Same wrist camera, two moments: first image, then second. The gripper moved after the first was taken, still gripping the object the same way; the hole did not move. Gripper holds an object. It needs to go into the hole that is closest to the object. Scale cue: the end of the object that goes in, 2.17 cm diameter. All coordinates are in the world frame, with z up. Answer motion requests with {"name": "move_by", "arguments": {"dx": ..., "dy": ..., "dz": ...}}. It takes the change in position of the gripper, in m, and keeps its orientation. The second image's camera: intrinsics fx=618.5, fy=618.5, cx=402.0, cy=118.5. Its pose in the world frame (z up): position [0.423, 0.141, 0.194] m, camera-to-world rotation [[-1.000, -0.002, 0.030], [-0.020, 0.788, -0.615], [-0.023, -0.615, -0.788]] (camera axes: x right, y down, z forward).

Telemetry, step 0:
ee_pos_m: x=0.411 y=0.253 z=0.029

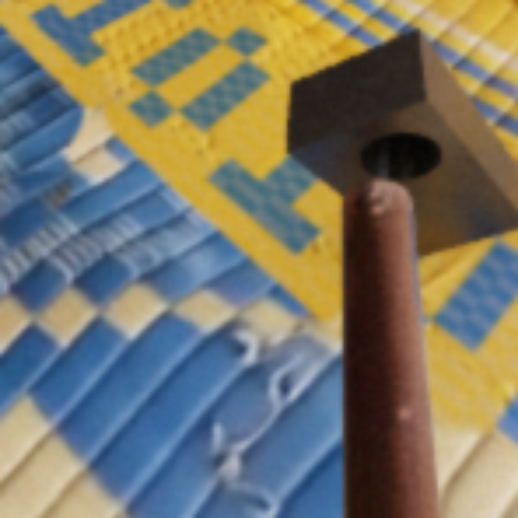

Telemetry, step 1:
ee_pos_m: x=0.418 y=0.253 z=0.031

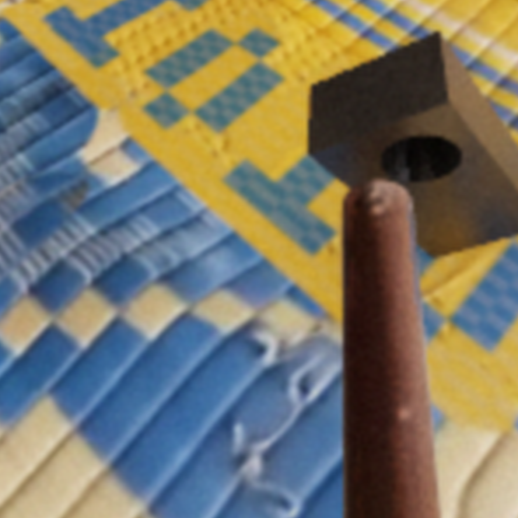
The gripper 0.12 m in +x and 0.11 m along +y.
{"name": "move_by", "arguments": {"dx": 0.120, "dy": 0.110, "dz": 0.000}}
